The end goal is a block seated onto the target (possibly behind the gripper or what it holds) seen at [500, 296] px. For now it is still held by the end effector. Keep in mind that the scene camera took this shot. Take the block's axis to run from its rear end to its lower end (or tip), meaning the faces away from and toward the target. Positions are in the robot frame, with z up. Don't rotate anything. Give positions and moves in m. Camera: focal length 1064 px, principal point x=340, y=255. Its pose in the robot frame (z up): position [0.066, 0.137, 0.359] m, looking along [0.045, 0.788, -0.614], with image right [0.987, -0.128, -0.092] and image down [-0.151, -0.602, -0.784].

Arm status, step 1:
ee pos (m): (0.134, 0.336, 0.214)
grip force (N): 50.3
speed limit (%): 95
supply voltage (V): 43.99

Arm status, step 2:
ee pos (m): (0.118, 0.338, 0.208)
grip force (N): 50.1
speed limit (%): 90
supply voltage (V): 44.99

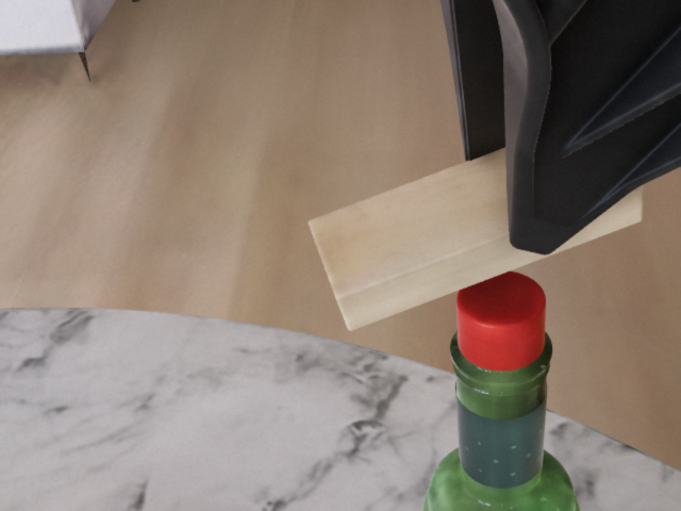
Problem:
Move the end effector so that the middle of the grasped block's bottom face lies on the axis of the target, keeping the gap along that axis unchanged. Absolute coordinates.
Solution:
(0.124, 0.338, 0.208)
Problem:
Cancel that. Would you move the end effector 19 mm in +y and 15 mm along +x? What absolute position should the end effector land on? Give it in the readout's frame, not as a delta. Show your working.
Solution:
Now at (0.118, 0.338, 0.208)
Move by (0.015, 0.019, 0.000)
x: 0.118 + 0.015 = 0.133
y: 0.338 + 0.019 = 0.357
z: 0.208 + 0.000 = 0.208
Answer: (0.133, 0.357, 0.208)
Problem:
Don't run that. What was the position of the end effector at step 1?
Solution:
(0.134, 0.336, 0.214)
